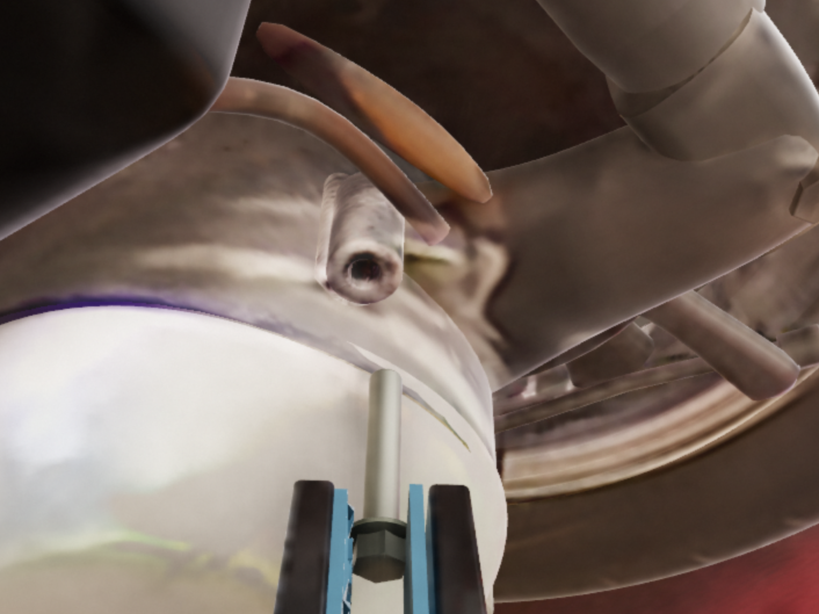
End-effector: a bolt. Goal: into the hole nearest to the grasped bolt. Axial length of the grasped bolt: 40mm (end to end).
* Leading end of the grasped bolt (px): (385, 377)
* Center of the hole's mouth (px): (364, 274)
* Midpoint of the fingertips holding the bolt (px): (379, 532)
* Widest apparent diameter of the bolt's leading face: 33 px
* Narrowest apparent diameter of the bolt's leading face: 22 px
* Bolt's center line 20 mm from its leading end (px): (382, 466)
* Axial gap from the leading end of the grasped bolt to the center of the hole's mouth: 22 mm
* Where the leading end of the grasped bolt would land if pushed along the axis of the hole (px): (391, 303)

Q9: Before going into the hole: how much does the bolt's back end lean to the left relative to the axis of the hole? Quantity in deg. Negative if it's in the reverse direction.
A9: -2

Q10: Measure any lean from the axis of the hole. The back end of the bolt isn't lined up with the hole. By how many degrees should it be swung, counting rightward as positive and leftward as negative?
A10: -2°

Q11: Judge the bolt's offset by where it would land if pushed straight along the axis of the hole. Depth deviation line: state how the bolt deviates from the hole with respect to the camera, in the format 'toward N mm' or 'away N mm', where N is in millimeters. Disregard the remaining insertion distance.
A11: away 6 mm

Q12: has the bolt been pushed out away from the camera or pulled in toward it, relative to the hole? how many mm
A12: pushed out away from the camera, 6 mm

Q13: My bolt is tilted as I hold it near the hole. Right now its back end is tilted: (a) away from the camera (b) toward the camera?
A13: a
